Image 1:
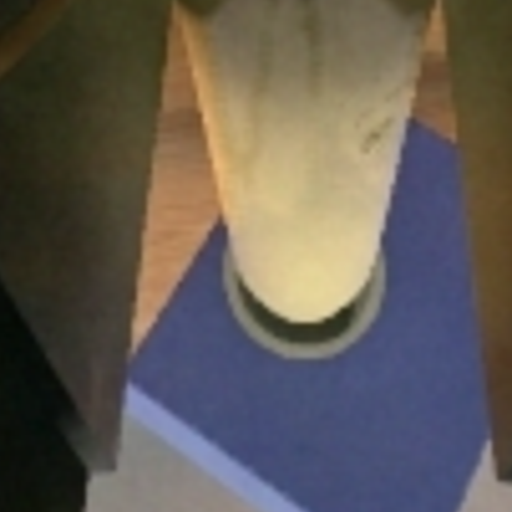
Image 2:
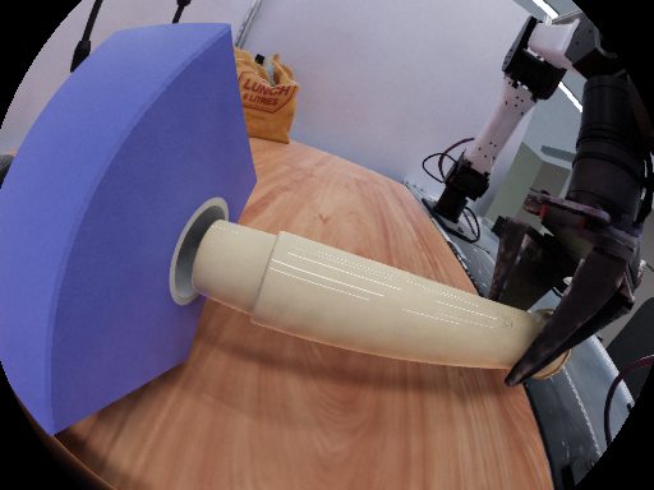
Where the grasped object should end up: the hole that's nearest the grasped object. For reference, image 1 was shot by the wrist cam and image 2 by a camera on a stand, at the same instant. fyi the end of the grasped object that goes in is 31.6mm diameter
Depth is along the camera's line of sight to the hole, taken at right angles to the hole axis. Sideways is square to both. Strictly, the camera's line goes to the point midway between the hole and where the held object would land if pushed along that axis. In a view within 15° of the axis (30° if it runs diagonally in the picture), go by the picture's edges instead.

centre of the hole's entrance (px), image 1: [305, 267]
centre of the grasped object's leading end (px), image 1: [305, 264]
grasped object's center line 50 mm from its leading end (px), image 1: [305, 196]
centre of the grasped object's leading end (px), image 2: [207, 255]
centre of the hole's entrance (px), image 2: [202, 252]
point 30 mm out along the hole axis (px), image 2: [286, 286]
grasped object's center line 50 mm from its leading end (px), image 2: [348, 301]
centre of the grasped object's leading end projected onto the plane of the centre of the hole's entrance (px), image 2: [202, 253]
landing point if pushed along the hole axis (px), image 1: [304, 266]
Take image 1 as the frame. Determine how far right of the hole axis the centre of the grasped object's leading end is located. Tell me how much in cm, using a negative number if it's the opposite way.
-0.03
